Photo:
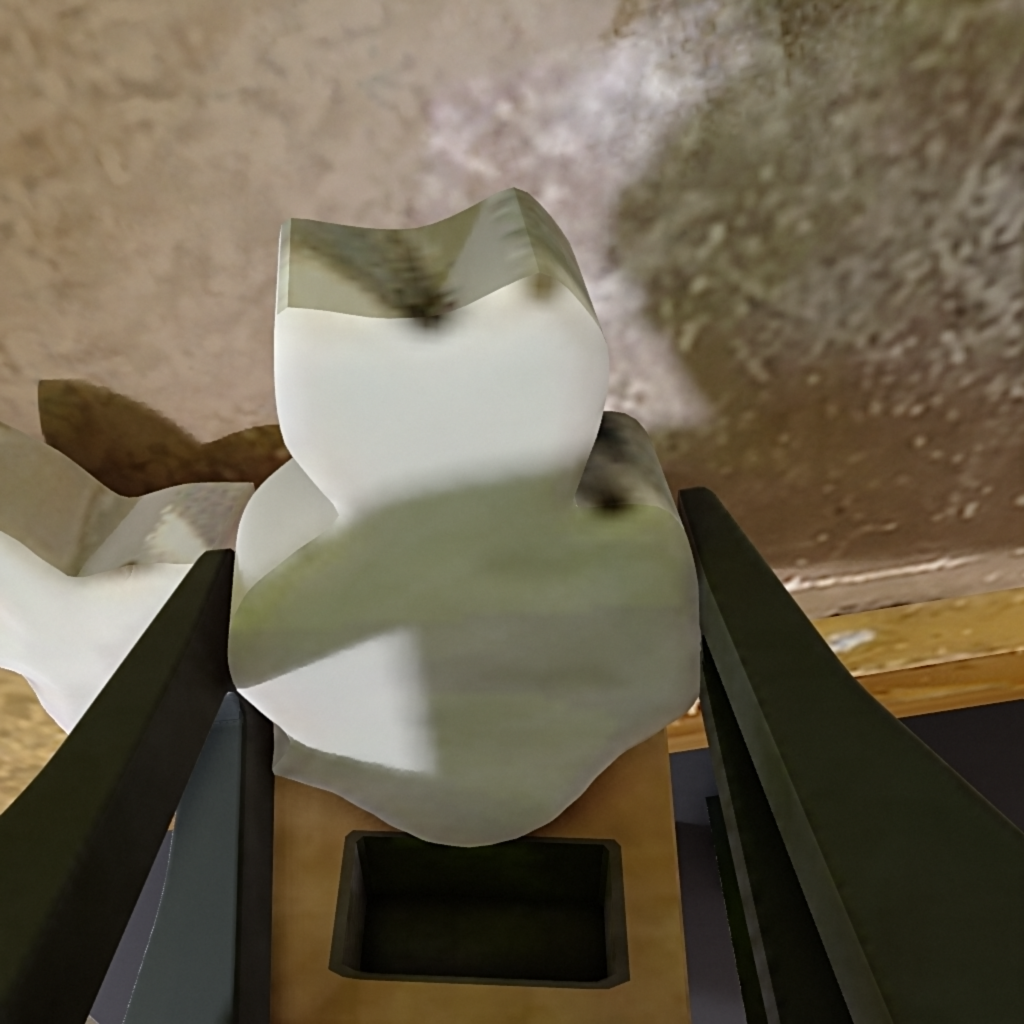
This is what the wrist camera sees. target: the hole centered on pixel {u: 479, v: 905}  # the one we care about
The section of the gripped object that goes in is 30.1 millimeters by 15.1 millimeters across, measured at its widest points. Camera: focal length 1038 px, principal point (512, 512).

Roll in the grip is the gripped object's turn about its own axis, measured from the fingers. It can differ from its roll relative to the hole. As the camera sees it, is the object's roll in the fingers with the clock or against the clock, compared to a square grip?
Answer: against the clock

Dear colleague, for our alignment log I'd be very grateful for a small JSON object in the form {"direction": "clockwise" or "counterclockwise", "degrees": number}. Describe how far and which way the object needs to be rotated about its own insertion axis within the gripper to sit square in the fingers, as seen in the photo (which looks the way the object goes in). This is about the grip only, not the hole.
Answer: {"direction": "clockwise", "degrees": 3}

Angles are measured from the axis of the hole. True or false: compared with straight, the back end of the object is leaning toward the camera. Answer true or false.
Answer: true

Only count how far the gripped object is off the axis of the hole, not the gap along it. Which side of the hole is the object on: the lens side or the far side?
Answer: the far side

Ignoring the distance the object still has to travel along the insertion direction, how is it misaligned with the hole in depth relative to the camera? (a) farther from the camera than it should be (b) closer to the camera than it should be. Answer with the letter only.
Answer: a

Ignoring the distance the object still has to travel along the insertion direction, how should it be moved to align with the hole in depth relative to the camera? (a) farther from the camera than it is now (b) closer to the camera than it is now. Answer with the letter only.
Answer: b

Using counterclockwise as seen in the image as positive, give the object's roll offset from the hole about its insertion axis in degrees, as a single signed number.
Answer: 8

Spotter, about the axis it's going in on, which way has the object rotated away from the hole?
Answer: Counterclockwise
